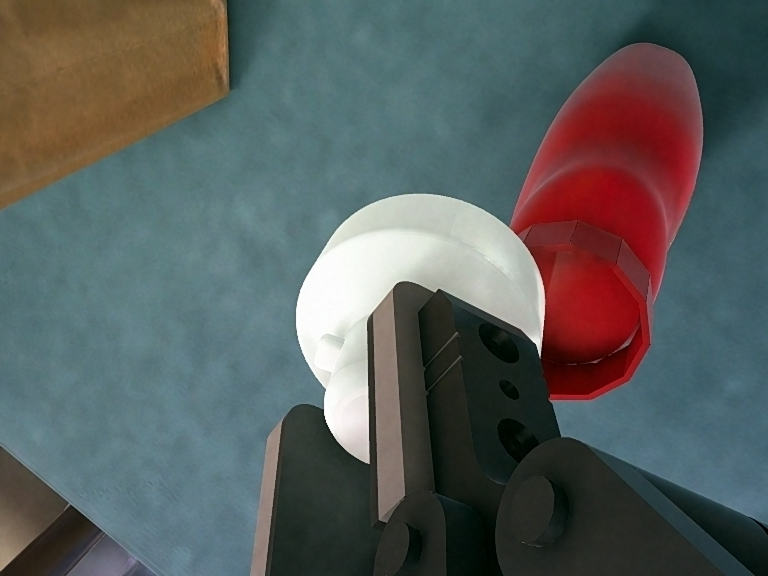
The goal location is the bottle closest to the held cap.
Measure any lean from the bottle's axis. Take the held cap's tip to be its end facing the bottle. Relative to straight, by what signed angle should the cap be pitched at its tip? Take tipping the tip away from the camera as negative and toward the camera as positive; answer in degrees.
-2°
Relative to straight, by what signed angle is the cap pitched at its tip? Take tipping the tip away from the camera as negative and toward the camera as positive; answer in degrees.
+2°
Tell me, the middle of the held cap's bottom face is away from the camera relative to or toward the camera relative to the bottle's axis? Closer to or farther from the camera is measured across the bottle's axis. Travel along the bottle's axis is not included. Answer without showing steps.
Toward
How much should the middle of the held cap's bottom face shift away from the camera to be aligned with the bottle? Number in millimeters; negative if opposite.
4.3
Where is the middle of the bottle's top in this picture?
[556, 326]
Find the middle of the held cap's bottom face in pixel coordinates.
[428, 297]
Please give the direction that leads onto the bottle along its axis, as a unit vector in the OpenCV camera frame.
[0.34, -0.42, 0.84]
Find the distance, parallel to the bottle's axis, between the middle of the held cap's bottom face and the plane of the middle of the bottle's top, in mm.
18.2 mm
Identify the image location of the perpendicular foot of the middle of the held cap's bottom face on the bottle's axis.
[542, 373]
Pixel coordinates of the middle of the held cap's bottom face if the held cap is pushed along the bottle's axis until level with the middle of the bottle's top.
[454, 258]
